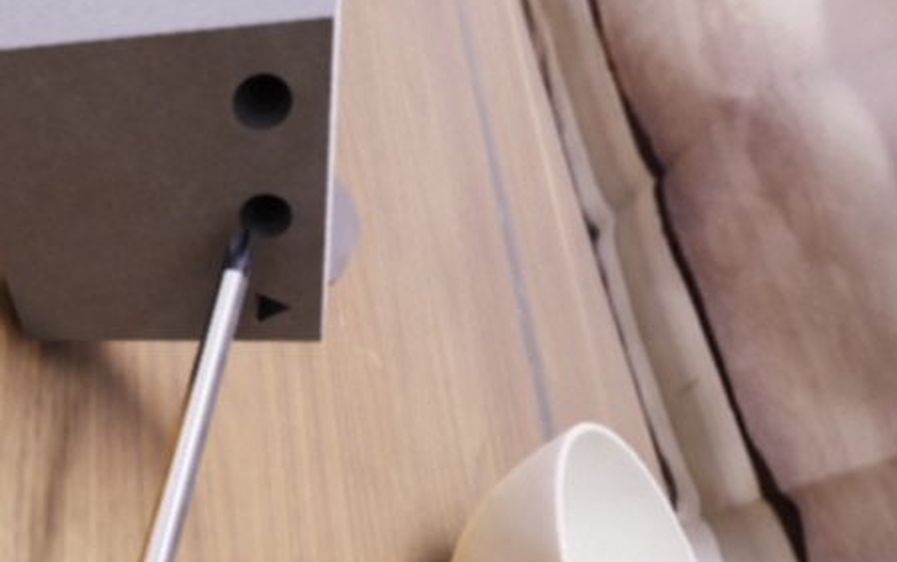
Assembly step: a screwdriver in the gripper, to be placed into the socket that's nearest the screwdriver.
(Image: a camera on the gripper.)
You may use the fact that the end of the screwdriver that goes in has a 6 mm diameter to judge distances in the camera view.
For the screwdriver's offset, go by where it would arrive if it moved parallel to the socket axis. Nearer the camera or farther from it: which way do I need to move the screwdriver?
Nearer the camera.
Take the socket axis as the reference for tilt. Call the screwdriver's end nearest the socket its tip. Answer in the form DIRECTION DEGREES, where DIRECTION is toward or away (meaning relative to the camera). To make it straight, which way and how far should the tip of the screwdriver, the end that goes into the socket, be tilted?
away 5
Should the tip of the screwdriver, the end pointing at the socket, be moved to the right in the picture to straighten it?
No
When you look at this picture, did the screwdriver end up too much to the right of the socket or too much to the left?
left
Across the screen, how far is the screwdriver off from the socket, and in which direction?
3.5 mm to the left
